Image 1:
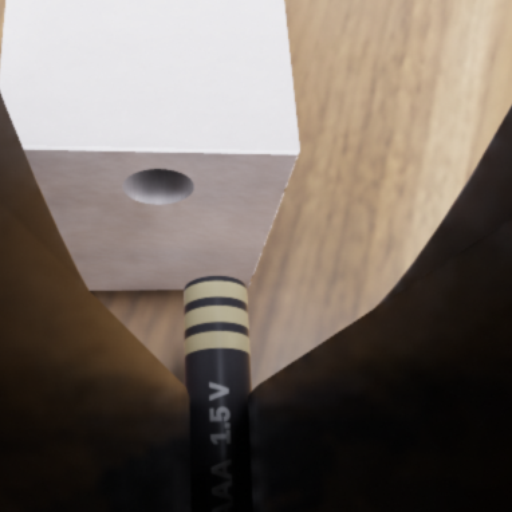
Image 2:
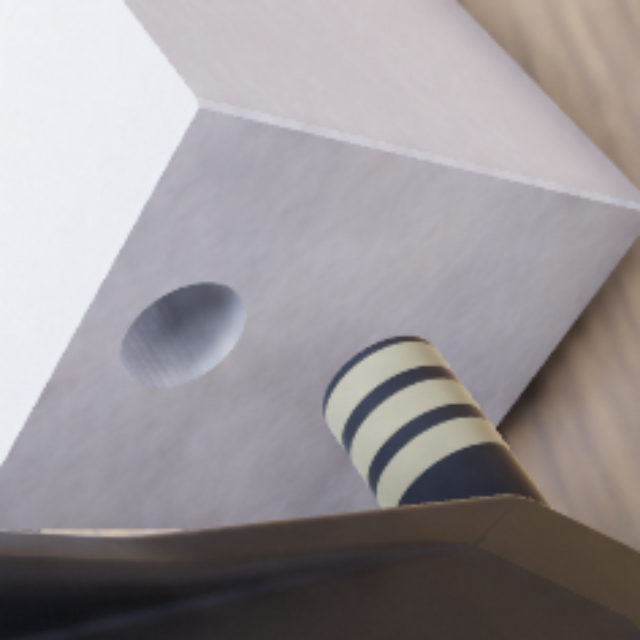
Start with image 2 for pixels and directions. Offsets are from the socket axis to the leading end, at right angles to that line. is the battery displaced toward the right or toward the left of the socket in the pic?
toward the right
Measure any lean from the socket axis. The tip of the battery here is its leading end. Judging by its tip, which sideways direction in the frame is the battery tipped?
Right
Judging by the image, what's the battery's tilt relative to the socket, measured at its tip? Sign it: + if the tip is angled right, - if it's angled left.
2°
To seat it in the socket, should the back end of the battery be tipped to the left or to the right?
right
